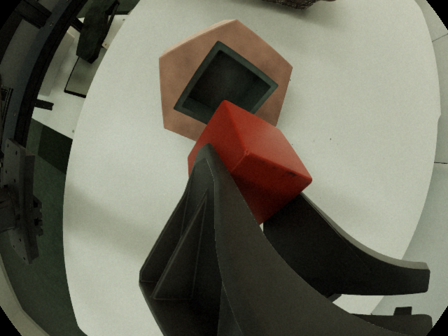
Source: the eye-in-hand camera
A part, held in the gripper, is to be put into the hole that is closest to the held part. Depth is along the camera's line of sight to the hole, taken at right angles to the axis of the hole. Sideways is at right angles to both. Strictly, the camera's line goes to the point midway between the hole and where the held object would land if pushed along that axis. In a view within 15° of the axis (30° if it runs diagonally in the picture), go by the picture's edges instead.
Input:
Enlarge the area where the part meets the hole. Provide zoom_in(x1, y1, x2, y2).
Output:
zoom_in(60, 0, 330, 270)
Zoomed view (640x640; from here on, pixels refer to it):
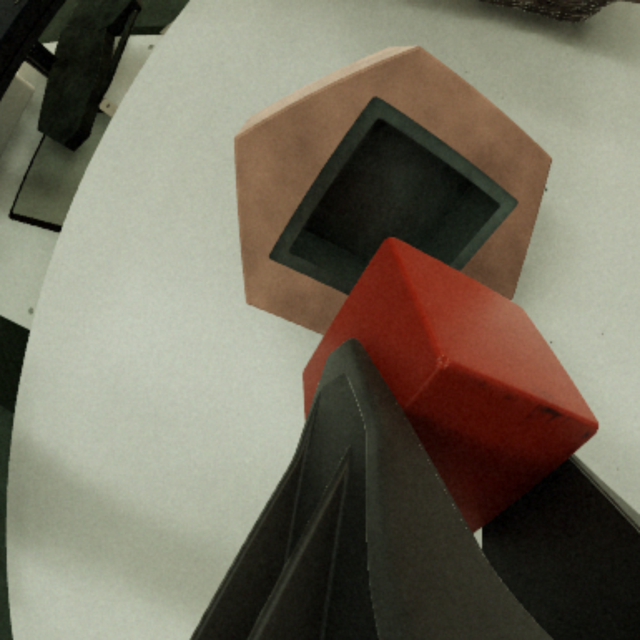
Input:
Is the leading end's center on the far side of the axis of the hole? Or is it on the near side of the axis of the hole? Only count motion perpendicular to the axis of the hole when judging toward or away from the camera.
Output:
Far side
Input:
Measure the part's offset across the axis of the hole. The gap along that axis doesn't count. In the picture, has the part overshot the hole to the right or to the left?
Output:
It has overshot to the left.
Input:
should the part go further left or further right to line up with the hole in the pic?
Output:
further right
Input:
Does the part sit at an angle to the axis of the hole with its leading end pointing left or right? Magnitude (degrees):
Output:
0 degrees
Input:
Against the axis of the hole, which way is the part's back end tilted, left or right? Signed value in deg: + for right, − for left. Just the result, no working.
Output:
0
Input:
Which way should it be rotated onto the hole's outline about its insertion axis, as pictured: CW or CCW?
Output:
CW
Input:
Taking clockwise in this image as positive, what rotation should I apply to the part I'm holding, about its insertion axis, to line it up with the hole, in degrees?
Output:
+4°
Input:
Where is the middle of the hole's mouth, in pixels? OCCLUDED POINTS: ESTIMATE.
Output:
(396, 224)
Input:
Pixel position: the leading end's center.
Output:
(413, 337)
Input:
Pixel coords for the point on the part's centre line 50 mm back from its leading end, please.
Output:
(461, 475)
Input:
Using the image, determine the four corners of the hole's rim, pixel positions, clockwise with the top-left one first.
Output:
(378, 116), (501, 205), (410, 312), (287, 251)
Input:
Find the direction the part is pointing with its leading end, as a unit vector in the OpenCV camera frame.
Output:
[-0.18, -0.70, 0.69]
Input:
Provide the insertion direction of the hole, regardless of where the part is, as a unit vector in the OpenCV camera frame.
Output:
[-0.18, -0.71, 0.68]
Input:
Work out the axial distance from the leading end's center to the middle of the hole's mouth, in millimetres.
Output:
29 mm
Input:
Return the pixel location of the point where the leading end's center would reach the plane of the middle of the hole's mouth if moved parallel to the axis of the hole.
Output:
(394, 288)
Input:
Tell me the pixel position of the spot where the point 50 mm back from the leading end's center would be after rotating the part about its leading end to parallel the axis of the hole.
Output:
(463, 476)
